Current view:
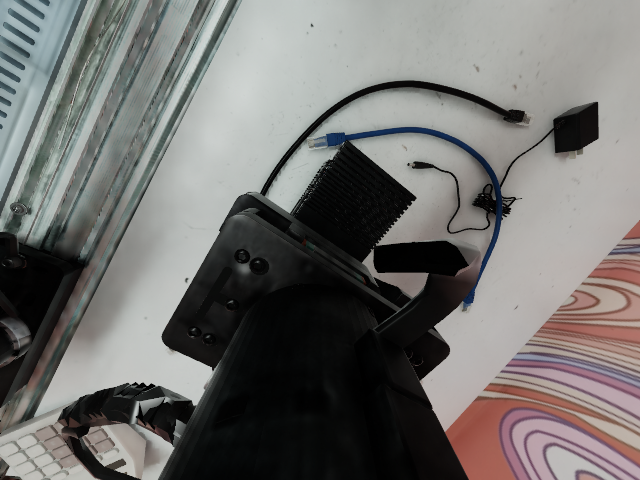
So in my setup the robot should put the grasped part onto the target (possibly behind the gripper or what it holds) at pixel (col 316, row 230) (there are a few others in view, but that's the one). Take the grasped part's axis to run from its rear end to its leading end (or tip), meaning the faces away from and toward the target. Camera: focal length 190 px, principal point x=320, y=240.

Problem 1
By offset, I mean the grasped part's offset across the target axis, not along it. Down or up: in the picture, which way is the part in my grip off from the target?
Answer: up
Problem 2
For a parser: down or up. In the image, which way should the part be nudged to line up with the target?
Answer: down
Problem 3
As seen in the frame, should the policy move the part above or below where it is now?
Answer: Below
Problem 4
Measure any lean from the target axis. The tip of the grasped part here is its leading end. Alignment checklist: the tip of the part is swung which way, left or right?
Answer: right
